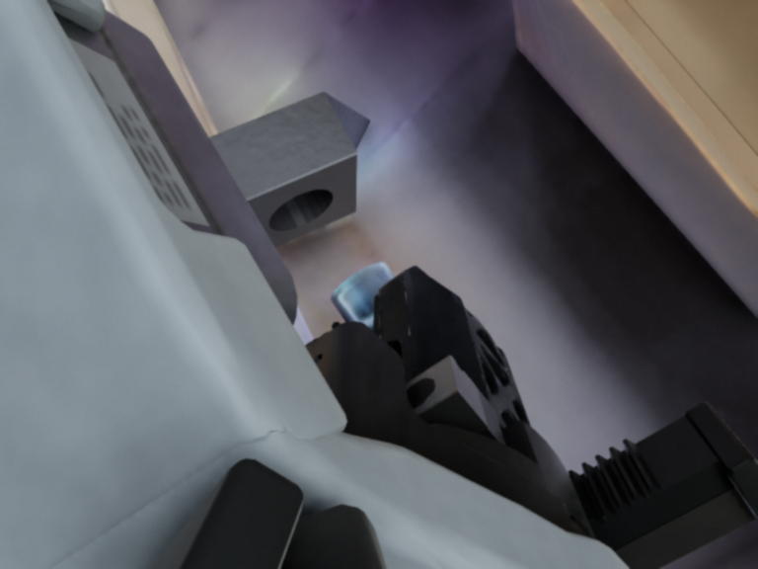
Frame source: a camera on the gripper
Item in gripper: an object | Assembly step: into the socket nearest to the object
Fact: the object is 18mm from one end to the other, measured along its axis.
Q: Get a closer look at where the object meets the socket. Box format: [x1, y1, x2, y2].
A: [240, 170, 430, 360]
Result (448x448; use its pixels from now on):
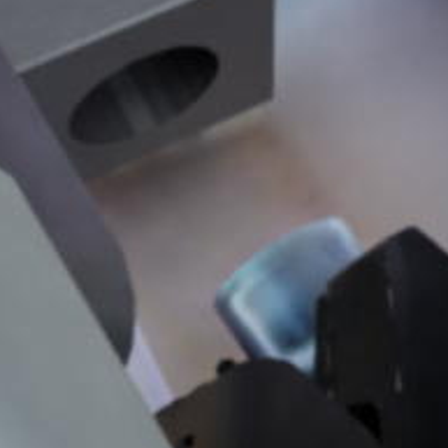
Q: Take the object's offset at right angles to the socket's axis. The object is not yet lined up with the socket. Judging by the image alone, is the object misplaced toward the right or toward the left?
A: Toward the right
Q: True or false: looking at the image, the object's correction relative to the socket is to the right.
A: False
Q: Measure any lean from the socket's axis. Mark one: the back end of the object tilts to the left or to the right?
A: right
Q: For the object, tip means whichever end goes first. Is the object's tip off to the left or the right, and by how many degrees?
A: The left, 7°
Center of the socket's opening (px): (144, 96)
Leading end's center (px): (279, 265)
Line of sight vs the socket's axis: 65 degrees
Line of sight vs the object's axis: 73 degrees
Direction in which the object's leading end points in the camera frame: [-0.56, -0.78, 0.28]
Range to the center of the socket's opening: 18.1 cm
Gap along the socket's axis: 26 mm
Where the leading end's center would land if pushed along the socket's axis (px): (180, 77)
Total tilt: 7 degrees
